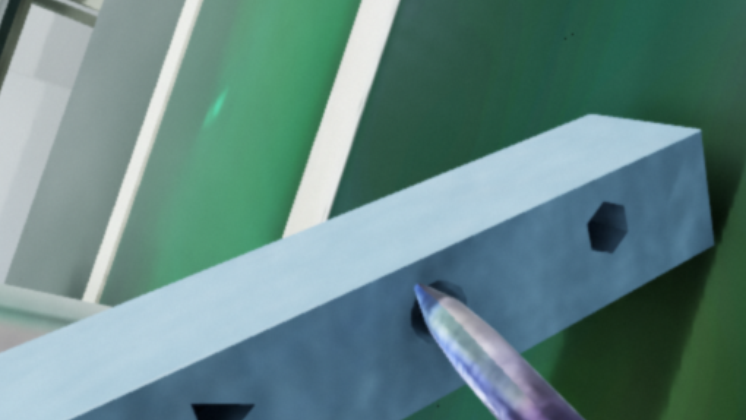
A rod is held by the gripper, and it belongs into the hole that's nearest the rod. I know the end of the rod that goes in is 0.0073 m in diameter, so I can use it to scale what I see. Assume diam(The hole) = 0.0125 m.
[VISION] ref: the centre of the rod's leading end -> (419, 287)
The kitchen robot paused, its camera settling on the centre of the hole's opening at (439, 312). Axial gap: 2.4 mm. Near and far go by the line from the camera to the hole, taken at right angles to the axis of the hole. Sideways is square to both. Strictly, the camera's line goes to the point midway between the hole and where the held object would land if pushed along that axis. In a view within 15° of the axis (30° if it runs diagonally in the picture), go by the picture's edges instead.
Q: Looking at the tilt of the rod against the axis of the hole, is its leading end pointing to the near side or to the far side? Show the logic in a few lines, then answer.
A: If it were straight, the rod would be seen about 33° from end-on
It's seen about 32° from end-on
Its tail end leans 33 - 32 = 1° to the near side, so its leading end points to the far side
Final answer: far side
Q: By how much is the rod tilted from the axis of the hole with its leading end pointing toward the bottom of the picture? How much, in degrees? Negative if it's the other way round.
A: -10
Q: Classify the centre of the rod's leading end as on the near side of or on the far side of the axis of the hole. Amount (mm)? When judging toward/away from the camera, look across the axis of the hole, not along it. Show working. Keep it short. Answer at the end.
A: Leading end at (419, 287), hole at (439, 312)
Gap along the axis ≈ 2.4 mm
Pushed straight in, it lands at (412, 284)
Its miss has a component of 36.8 px to the near side
Scale that way ≈ 4.47 px/mm
Offset = 36.8 / 4.47 = 8.2 mm
Final answer: 8.2 mm to the near side
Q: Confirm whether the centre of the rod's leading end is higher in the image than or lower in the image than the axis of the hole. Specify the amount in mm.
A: 2.1 mm higher
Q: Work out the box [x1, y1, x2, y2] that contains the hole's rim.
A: [411, 280, 467, 343]
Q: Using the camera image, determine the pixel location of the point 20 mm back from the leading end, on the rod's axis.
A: (464, 337)
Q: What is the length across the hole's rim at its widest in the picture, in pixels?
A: 66
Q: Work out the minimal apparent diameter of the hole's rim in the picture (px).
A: 53
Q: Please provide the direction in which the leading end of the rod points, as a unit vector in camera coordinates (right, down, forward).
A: [-0.45, -0.33, 0.83]
